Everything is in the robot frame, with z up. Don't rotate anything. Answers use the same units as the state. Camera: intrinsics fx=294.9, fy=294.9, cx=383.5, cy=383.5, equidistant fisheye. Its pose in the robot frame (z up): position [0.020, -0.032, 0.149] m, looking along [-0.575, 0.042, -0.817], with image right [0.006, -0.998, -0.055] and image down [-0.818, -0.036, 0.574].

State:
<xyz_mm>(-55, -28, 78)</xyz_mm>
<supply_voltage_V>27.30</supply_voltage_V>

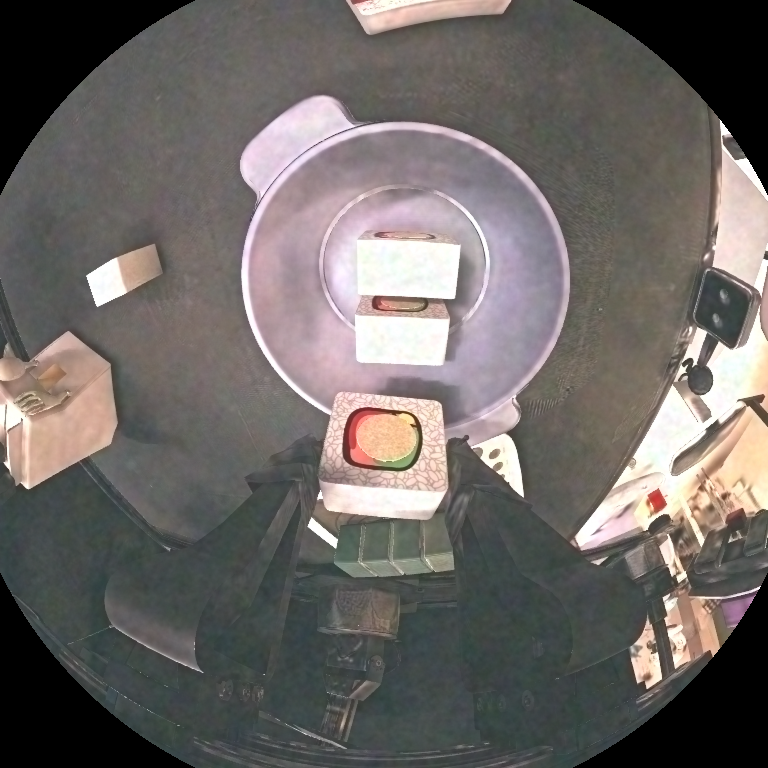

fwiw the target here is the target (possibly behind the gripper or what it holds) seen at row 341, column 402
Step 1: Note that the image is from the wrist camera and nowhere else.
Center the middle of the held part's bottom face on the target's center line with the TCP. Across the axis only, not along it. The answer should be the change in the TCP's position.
(9, -4, 0)

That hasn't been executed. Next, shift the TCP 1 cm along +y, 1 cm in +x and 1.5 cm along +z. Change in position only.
(10, 10, 15)

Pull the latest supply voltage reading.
27.30 V
